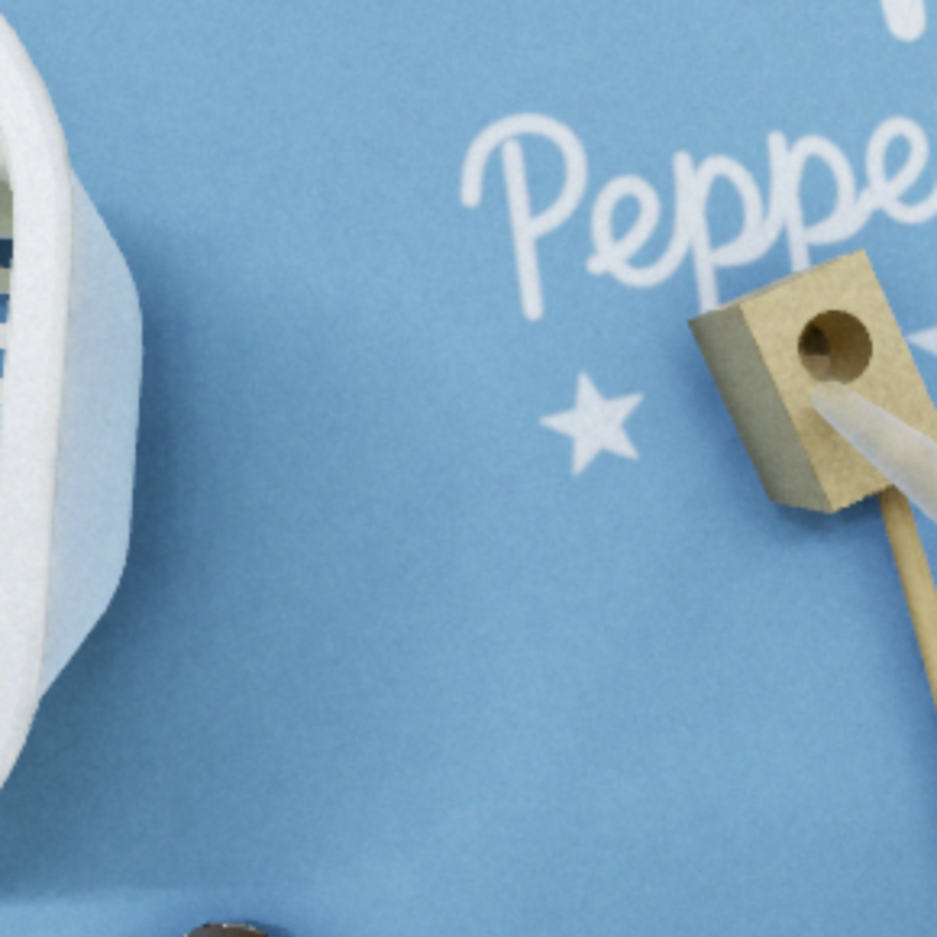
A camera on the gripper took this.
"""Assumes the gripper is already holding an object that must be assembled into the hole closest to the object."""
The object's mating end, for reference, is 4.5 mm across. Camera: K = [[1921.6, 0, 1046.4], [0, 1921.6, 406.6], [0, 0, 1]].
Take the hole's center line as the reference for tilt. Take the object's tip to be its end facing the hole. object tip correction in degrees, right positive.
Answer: -5.5
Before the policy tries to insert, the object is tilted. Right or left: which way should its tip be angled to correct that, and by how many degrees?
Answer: Left, 5.5 degrees
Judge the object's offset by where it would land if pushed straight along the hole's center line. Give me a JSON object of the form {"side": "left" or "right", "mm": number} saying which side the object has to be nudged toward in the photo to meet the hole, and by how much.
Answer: {"side": "right", "mm": 4}
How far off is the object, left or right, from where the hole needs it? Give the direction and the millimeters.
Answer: 4 mm left
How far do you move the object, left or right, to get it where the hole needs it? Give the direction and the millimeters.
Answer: 4 mm right
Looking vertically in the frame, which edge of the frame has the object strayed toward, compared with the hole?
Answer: The bottom edge
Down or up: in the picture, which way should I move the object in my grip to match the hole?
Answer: up
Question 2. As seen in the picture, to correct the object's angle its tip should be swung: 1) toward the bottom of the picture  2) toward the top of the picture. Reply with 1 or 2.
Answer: 1
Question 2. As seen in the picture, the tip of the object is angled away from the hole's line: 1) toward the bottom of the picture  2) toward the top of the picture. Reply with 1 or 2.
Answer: 2
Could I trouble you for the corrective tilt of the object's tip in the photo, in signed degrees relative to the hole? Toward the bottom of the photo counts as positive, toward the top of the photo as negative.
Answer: +6.5°
